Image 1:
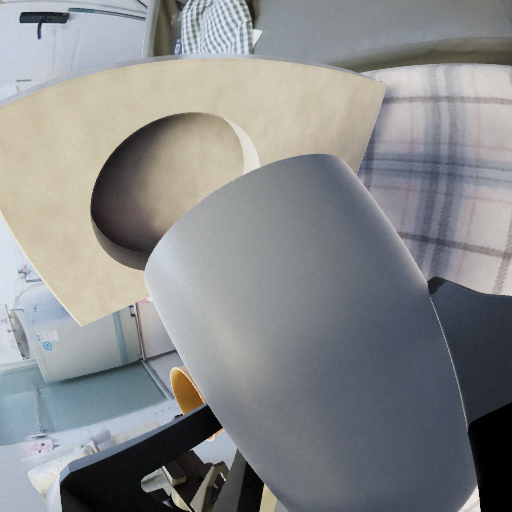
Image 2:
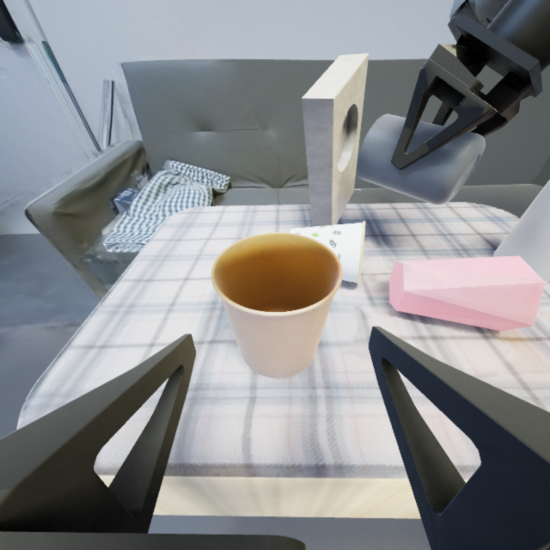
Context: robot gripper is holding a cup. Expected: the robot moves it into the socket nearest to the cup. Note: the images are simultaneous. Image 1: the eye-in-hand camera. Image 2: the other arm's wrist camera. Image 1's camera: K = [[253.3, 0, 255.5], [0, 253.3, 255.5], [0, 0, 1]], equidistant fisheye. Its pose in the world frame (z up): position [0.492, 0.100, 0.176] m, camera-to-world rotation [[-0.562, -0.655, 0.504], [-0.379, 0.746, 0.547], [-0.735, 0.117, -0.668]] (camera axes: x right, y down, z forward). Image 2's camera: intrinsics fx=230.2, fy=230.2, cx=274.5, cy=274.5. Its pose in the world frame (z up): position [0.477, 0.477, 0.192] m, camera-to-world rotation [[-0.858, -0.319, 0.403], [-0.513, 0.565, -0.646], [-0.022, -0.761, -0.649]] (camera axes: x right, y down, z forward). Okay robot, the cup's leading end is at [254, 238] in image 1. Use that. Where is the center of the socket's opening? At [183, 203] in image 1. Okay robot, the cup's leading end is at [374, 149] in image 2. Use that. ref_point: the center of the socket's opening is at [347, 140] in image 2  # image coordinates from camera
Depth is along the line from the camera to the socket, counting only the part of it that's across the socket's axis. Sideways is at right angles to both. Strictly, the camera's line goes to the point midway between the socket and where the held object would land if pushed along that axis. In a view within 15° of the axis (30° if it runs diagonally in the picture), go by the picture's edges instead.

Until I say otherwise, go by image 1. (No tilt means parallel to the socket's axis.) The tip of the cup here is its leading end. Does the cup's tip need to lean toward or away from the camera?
It needs to lean away from the camera.
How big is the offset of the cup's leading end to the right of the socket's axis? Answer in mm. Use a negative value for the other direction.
11.6
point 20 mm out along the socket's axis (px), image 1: [205, 234]
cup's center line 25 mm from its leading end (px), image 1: [295, 306]
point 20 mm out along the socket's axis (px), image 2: [364, 141]
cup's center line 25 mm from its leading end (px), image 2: [393, 154]
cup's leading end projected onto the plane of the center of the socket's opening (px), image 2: [348, 146]
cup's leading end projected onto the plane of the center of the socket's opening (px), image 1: [208, 187]
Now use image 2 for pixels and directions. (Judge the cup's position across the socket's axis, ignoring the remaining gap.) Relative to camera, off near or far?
Far
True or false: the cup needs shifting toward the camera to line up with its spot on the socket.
True
